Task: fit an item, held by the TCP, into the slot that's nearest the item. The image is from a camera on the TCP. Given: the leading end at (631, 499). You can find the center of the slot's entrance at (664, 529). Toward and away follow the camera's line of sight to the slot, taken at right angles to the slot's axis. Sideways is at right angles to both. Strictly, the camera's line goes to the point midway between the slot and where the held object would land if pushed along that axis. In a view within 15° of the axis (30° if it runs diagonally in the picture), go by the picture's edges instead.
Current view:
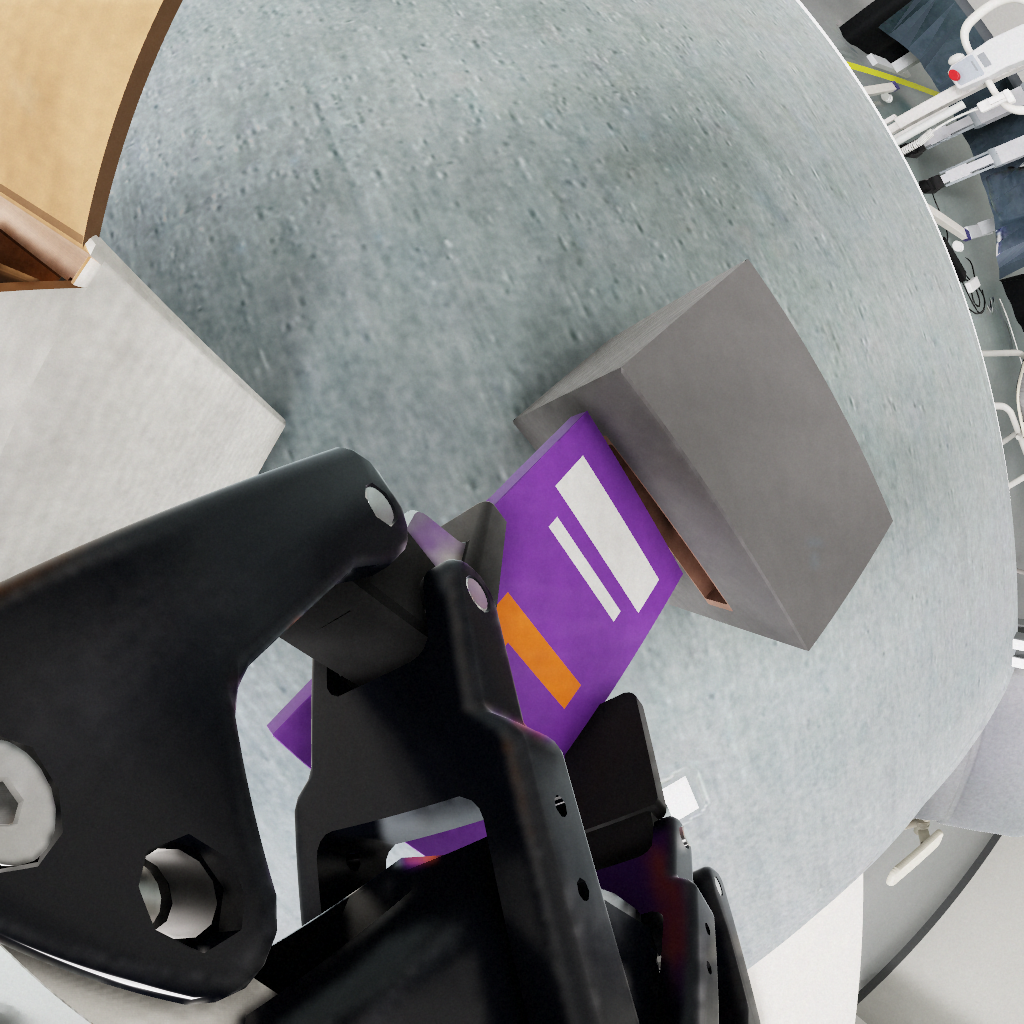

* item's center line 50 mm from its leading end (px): (540, 621)
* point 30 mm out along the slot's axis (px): (600, 595)
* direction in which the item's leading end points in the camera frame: [0.58, -0.62, 0.53]
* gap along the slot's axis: 4.1 mm
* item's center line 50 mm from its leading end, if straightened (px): (512, 616)
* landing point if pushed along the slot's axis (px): (640, 490)

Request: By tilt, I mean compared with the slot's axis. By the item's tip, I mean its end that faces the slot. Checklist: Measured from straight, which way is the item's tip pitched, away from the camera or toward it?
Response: The tip is pitched 20.3° away from the camera.

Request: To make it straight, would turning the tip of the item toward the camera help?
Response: Yes

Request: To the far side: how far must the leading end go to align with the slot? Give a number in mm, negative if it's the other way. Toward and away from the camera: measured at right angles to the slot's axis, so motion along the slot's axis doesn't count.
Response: +9.1

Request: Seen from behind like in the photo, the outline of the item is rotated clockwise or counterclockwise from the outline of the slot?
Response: clockwise

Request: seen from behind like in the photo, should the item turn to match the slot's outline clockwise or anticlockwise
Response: anticlockwise
